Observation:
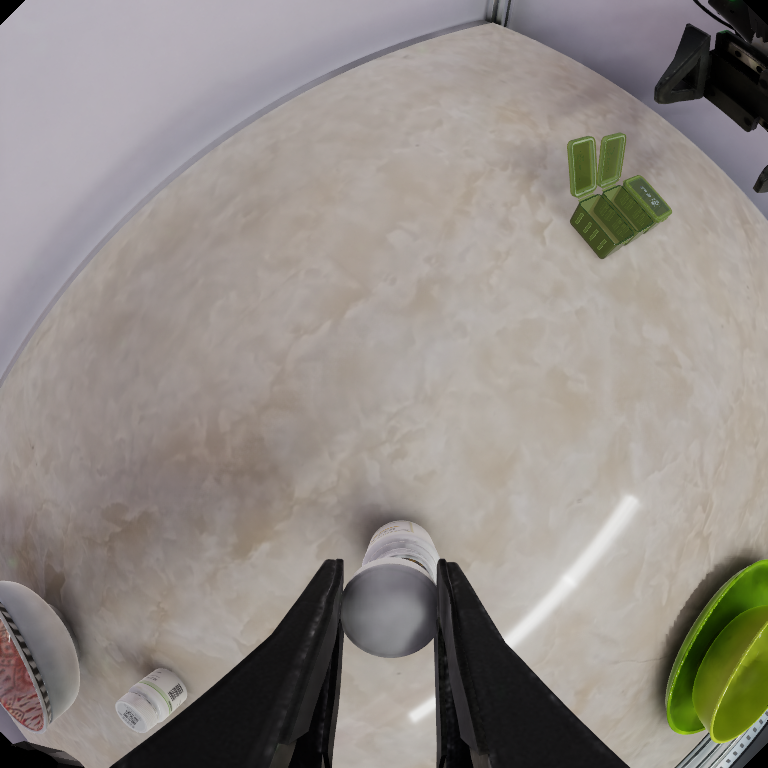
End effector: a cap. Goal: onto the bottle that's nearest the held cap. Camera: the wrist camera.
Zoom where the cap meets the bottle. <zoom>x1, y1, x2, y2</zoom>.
<zoom>300, 490, 500, 690</zoom>
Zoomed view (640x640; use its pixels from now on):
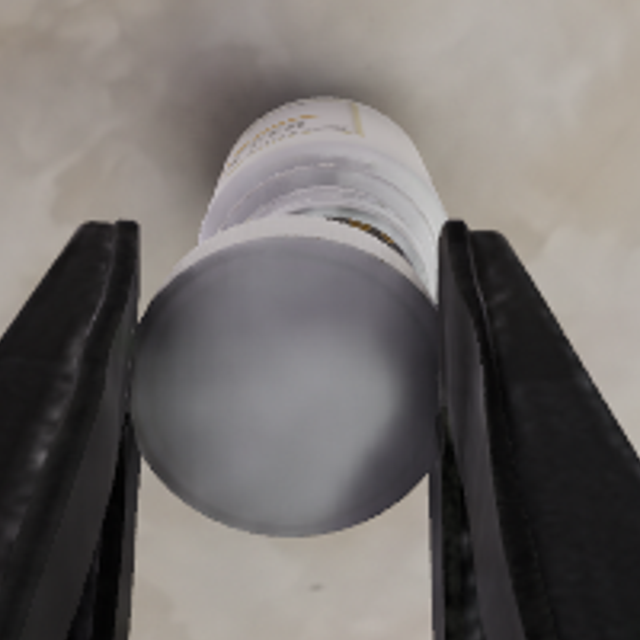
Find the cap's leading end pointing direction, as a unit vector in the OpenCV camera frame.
[0.03, 0.34, 0.94]
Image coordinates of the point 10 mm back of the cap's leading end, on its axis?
(291, 385)
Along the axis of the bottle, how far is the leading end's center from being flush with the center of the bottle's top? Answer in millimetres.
27 mm
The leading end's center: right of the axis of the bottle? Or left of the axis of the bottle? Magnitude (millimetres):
3 mm left
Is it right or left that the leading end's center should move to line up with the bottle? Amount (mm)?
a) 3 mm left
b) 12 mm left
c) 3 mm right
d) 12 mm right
c
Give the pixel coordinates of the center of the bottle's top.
(326, 302)
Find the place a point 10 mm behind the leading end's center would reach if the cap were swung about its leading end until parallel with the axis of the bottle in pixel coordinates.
(290, 398)
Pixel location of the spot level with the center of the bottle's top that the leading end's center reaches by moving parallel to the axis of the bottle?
(297, 275)
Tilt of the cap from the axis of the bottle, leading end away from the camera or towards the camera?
away
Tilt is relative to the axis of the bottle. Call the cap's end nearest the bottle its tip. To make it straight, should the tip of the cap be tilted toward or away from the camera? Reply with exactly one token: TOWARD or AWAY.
TOWARD
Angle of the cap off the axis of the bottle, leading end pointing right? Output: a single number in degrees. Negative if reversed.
-0.3
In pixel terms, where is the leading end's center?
(292, 358)
